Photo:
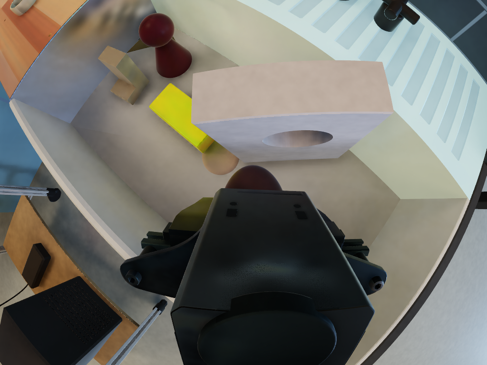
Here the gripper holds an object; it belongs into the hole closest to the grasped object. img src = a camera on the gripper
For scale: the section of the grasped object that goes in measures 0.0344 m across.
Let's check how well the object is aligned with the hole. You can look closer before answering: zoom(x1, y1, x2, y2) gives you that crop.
zoom(90, 20, 360, 290)
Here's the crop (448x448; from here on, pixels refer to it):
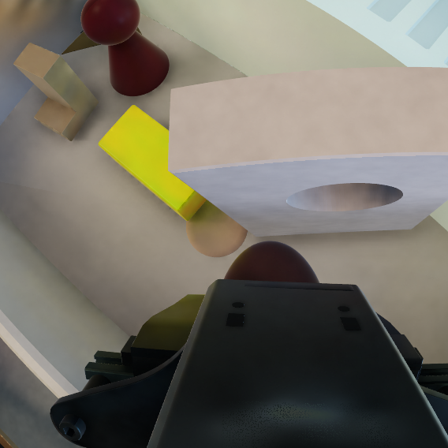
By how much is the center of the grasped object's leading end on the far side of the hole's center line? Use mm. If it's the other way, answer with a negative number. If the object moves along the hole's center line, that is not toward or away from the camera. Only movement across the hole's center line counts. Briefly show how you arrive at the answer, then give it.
Leading end at [268, 243], hole at [344, 199]
Gap along the axis ≈ 13.2 mm
Pushed straight in, it lands at [267, 207]
Its miss has a component of 4.5 px to the far side
Scale that way ≈ 0.65 px/mm
Offset = 4.5 / 0.65 = 6.9 mm
=> 6.9
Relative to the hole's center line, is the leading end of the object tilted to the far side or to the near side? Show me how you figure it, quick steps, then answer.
If it were straight, the object would be seen about 83° from end-on
It's seen about 68° from end-on
Its tail end leans 83 - 68 = 15° to the near side, so its leading end points to the far side
=> far side
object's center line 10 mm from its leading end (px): [269, 270]
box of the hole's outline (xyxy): [286, 182, 402, 211]
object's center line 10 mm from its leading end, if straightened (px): [269, 271]
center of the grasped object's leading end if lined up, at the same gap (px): [347, 237]
